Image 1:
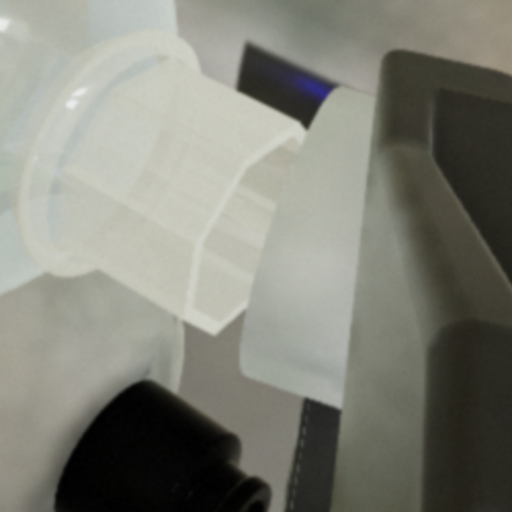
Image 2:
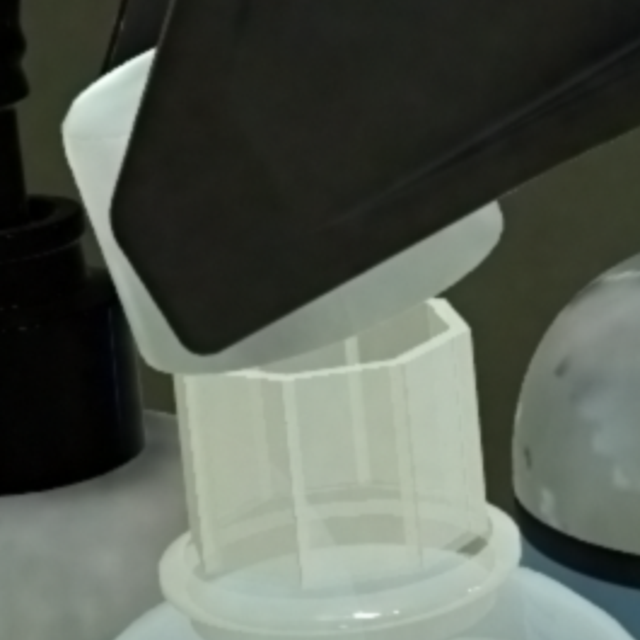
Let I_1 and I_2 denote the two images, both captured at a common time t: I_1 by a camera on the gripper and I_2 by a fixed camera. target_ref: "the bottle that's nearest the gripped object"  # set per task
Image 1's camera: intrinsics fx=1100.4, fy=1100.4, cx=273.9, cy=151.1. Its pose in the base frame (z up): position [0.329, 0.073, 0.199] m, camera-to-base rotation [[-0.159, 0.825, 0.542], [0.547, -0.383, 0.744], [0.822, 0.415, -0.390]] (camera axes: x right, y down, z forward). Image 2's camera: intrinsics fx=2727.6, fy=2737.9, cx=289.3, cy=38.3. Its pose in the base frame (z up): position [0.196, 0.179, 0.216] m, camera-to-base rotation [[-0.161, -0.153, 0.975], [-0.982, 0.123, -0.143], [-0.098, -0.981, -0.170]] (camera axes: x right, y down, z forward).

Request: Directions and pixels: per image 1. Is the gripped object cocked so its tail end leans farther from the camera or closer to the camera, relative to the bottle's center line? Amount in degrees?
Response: Farther, 12 deg
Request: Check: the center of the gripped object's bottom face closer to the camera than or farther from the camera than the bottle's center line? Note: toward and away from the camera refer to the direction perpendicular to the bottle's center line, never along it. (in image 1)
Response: Closer
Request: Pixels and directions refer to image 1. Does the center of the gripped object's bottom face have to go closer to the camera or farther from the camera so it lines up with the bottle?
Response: Farther
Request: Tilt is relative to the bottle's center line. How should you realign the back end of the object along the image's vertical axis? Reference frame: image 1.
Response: Tilt it down
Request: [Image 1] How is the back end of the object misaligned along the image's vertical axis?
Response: Tilted up
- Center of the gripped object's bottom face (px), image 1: (294, 230)
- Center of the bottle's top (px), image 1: (255, 230)
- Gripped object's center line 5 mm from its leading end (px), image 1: (343, 246)
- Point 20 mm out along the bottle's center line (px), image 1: (433, 327)
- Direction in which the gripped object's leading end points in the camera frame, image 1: [-0.93, -0.30, 0.19]
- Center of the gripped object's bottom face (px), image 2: (322, 286)
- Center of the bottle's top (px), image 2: (317, 333)
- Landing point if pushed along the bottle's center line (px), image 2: (328, 341)
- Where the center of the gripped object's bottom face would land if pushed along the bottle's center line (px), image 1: (257, 210)
